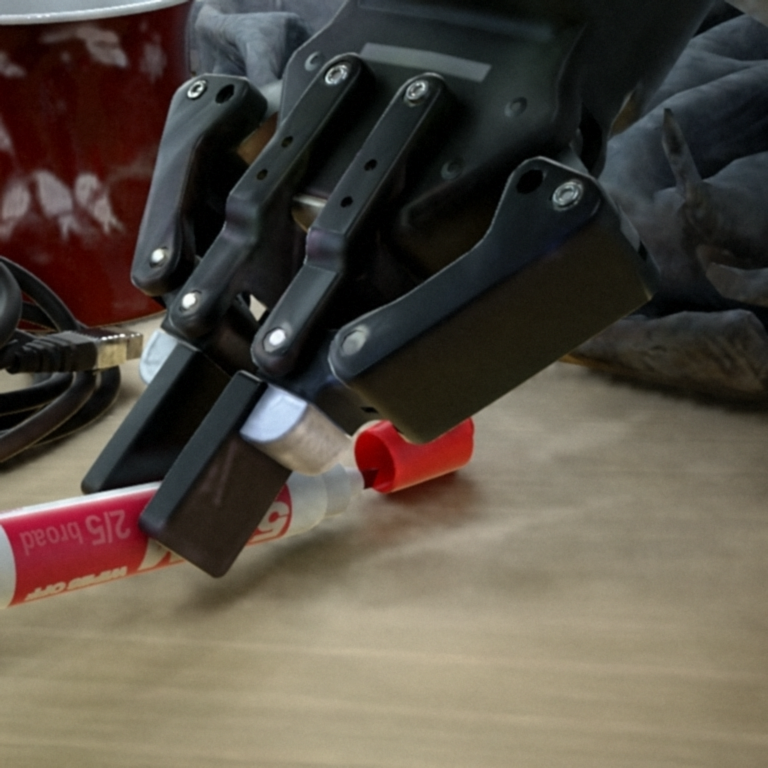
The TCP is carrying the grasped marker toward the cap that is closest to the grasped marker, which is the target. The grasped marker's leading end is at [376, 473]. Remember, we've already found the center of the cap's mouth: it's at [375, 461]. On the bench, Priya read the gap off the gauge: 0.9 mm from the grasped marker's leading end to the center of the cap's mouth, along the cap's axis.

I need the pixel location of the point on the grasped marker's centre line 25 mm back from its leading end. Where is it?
[289, 492]
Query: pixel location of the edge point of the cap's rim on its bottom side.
[387, 489]
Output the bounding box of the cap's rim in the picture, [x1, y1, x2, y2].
[355, 433, 395, 490]
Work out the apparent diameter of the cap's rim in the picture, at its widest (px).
60
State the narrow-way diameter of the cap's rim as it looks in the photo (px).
36
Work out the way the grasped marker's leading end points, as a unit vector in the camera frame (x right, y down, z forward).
[0.75, -0.12, 0.65]
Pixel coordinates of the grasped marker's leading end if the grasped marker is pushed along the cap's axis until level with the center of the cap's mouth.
[378, 472]
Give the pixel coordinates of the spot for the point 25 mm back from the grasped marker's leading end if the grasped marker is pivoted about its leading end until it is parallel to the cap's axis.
[291, 510]
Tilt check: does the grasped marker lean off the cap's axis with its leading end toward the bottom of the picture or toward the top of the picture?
down
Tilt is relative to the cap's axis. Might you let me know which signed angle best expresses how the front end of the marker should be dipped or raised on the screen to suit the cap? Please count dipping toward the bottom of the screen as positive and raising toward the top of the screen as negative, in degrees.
-8.6°
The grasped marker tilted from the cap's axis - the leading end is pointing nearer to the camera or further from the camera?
further
